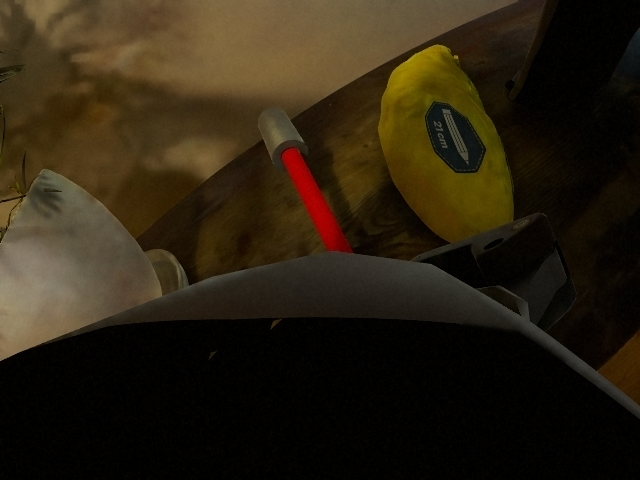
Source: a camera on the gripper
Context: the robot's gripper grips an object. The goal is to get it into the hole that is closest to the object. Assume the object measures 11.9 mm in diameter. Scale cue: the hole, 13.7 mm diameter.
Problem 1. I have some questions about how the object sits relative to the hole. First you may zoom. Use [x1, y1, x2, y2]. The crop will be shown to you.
[250, 110, 350, 210]
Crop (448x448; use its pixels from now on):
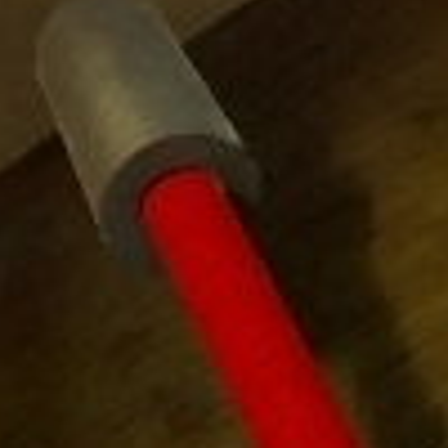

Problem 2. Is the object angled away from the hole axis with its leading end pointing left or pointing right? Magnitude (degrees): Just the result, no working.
0°

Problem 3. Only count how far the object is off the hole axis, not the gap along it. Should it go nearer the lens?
No

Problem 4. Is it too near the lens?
Yes

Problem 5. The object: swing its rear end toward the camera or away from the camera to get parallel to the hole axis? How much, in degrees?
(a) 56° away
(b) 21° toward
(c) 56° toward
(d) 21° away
b

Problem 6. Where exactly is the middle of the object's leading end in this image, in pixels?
[175, 191]

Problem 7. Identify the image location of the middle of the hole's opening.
[182, 207]

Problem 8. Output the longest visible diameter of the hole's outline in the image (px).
93

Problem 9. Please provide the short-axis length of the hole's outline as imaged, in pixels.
77

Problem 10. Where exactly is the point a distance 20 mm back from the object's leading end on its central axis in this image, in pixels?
[228, 294]

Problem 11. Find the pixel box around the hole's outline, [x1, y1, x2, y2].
[136, 166, 226, 246]

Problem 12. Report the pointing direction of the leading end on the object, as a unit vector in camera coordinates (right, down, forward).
[-0.42, -0.84, 0.34]

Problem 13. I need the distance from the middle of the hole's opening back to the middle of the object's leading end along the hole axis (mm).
2

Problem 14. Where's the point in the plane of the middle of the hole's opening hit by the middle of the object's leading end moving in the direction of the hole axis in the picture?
[171, 183]

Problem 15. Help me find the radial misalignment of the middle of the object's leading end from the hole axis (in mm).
5
